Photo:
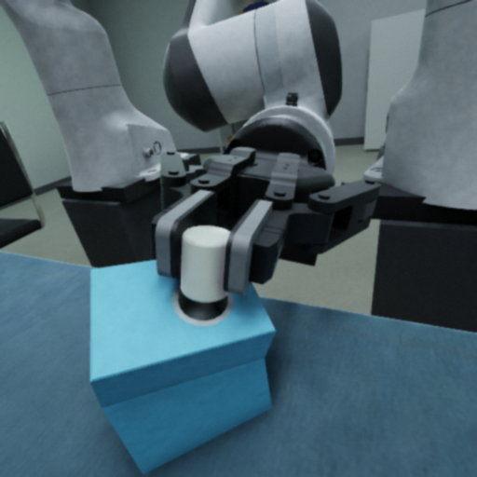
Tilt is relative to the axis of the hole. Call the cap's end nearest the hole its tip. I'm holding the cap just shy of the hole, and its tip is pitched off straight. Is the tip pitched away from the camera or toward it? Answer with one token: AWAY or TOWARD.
TOWARD
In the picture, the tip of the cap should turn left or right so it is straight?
left
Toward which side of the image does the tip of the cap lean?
Right
